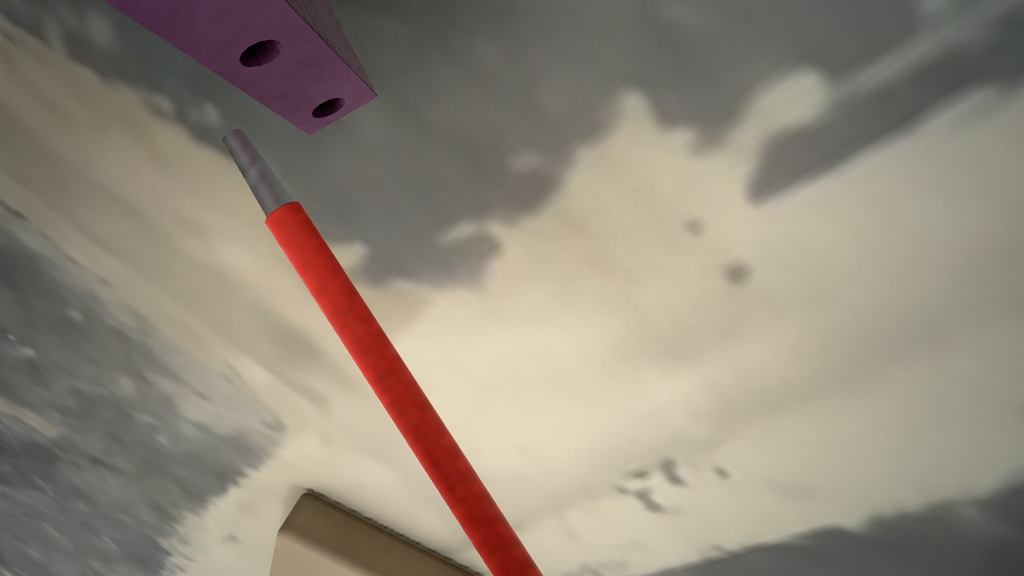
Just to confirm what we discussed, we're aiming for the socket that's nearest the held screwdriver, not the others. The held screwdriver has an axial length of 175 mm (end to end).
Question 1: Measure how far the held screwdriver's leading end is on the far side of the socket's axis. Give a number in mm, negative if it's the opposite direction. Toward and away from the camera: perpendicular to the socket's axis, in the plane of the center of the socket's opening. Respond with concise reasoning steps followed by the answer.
Leading end at (232, 135), socket at (261, 53)
Gap along the axis ≈ 12.1 mm
Pushed straight in, it lands at (197, 66)
Its miss has a component of 13.0 px to the near side
Scale that way ≈ 3.31 px/mm
Offset = 13.0 / 3.31 = 3.9 mm
So: -3.9
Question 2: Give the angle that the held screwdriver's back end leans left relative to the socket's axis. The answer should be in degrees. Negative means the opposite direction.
-6
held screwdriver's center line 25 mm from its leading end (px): (321, 273)
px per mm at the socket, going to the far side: 3.2
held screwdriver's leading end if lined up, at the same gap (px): (295, 119)
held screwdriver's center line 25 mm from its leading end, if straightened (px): (306, 281)
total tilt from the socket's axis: 6°
